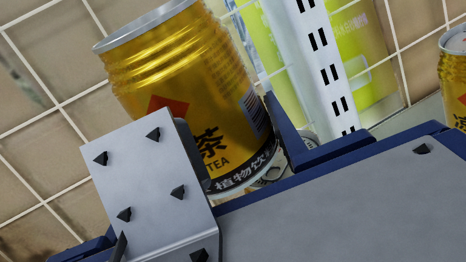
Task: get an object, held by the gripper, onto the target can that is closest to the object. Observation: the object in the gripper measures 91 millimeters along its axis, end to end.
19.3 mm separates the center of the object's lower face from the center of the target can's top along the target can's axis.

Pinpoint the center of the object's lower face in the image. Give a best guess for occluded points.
[229, 159]
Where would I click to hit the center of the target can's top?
[277, 155]
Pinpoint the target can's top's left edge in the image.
[237, 175]
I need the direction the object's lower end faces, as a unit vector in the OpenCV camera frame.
[0.43, 0.78, 0.46]
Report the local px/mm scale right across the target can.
1.5
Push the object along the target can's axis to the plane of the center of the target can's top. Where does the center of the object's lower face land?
[242, 182]
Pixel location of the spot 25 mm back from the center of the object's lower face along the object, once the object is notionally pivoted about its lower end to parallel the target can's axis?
[210, 126]
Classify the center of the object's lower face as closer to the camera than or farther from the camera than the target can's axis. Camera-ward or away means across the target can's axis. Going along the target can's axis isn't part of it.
Closer
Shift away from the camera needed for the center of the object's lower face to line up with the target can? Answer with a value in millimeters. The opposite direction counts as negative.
9.6
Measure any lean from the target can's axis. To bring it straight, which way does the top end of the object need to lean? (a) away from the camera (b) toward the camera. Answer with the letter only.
a
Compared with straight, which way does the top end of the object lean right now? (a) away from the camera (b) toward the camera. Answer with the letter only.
b
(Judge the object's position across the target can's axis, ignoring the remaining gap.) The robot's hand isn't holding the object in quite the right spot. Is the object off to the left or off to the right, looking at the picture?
It's off to the left.
